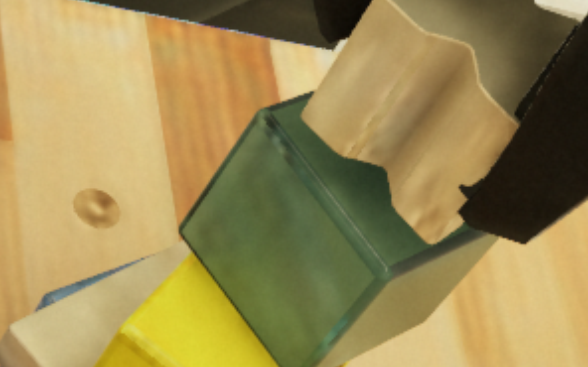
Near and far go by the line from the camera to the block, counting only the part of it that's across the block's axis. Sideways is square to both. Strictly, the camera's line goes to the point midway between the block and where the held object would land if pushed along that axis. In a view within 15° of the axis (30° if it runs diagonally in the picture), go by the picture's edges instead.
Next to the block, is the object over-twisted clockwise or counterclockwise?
counterclockwise

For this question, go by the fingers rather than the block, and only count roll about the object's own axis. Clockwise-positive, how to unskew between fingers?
+8.9°

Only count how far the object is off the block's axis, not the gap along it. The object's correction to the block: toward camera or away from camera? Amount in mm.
Away from camera, 3.6 mm.

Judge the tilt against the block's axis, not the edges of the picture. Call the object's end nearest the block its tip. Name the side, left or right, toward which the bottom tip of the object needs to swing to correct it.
left
